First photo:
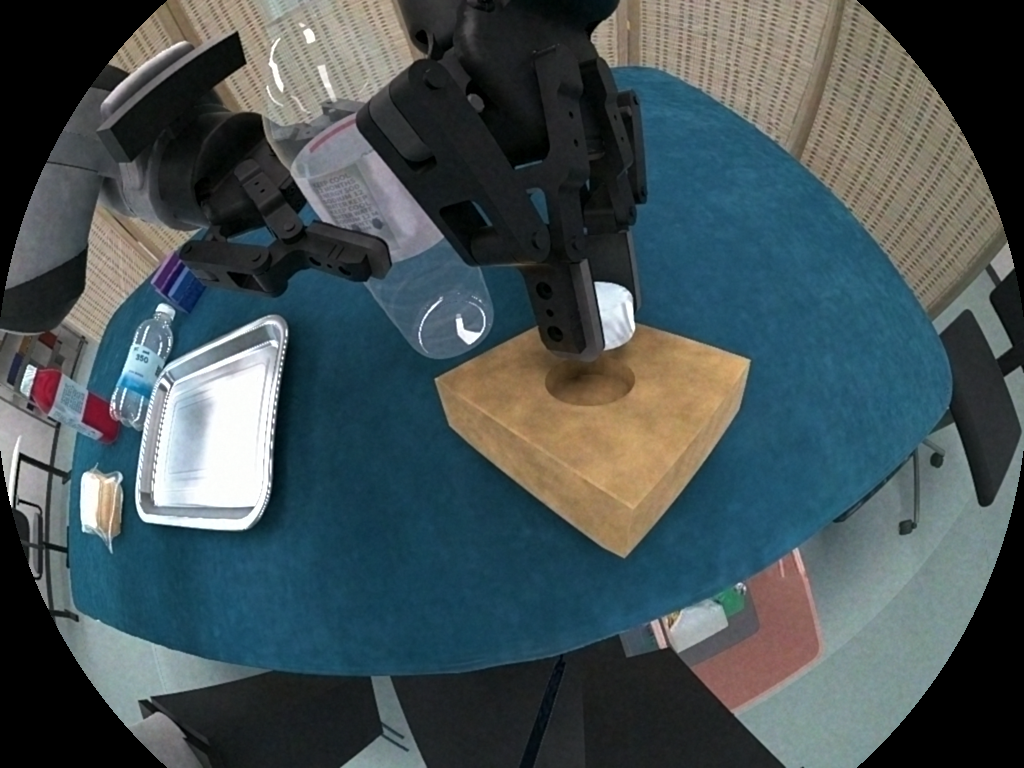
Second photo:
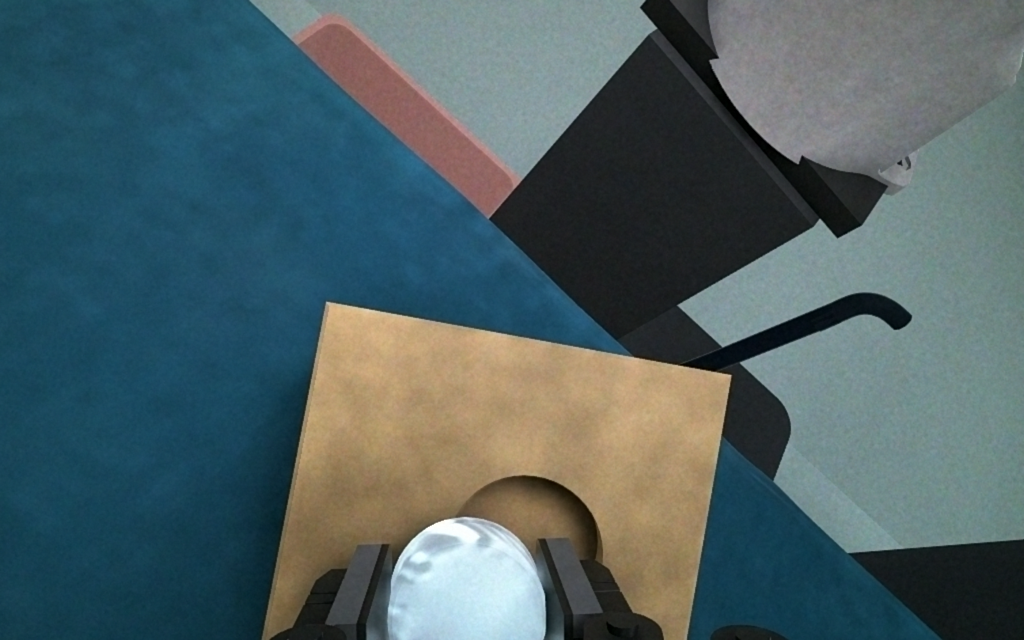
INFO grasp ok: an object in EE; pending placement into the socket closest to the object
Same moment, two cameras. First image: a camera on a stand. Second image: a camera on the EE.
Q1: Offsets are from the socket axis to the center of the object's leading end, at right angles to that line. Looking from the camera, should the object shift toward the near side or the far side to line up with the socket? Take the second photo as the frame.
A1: Near side

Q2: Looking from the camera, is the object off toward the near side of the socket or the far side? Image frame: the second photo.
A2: Far side

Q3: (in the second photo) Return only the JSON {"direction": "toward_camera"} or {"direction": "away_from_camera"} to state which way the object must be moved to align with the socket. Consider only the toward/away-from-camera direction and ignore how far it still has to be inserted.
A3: {"direction": "toward_camera"}

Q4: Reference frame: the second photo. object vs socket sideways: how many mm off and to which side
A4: 12.9 mm, left

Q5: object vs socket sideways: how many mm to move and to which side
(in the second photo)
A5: 12.9 mm, right

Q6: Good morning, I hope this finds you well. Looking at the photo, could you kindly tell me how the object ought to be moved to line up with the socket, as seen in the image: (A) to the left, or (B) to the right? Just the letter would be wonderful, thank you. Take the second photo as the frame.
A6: B

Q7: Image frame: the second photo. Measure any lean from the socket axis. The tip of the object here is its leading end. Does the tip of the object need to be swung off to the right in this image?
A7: Yes.
